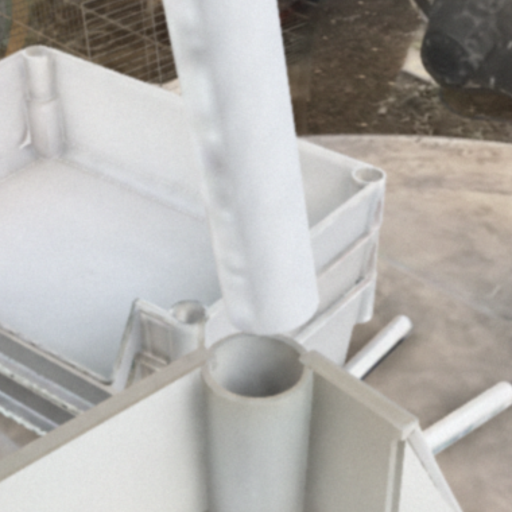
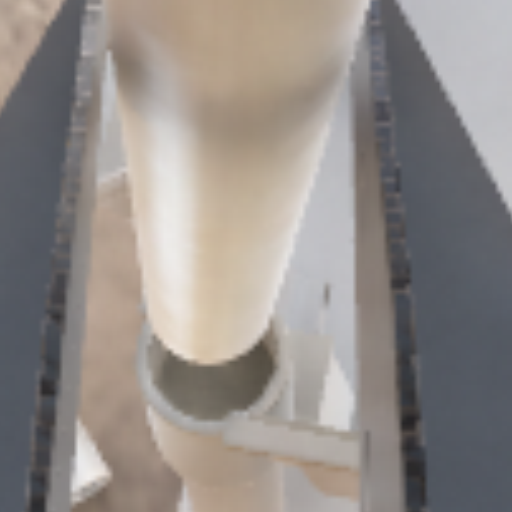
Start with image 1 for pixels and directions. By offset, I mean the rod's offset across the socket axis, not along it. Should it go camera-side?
No.

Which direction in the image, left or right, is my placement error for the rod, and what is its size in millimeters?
Right, 2.3 mm

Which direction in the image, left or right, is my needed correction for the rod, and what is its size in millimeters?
Left, 2.3 mm

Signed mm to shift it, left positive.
2.3 mm

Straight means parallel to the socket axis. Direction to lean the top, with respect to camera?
Toward the camera.

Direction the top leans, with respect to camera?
Away from the camera.

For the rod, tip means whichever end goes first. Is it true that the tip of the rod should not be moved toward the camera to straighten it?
Yes

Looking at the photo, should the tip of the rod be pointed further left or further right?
It should be pointed further left.

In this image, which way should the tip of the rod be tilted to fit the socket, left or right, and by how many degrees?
Left, 9 degrees
